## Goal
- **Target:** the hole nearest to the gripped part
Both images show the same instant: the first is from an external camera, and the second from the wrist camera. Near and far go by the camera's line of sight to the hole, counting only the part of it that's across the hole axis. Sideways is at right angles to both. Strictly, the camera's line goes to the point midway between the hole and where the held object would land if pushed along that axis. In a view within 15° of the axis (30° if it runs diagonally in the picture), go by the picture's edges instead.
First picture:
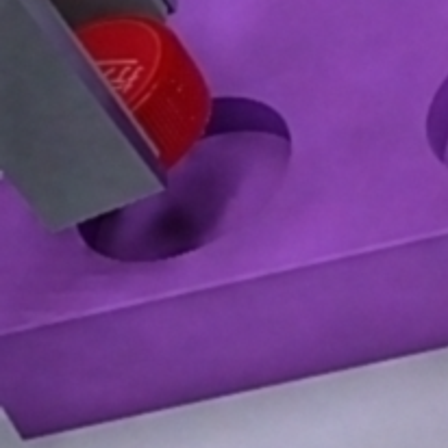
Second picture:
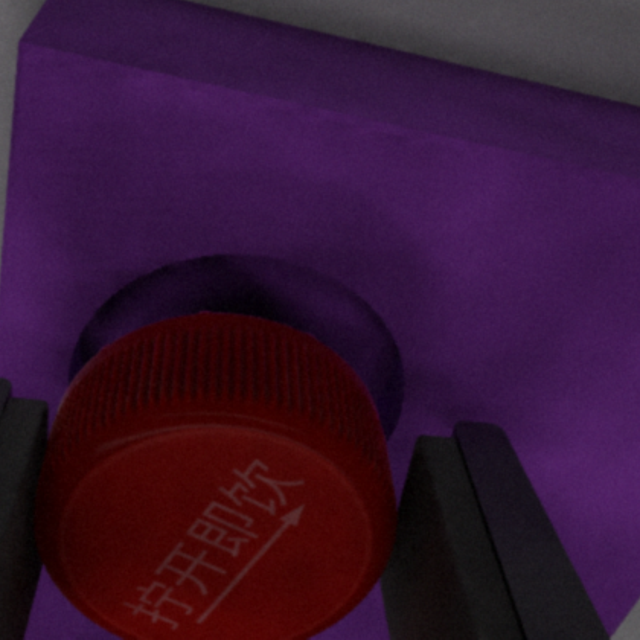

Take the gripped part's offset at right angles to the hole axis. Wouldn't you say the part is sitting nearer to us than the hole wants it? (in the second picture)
Yes

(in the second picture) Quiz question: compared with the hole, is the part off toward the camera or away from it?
Toward it

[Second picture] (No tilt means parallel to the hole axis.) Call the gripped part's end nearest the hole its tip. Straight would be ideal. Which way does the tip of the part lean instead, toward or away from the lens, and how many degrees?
Away from the lens, 3°

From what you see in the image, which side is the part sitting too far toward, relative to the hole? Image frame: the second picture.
The left

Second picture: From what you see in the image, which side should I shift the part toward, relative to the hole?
The right

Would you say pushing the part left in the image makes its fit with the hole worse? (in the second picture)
Yes
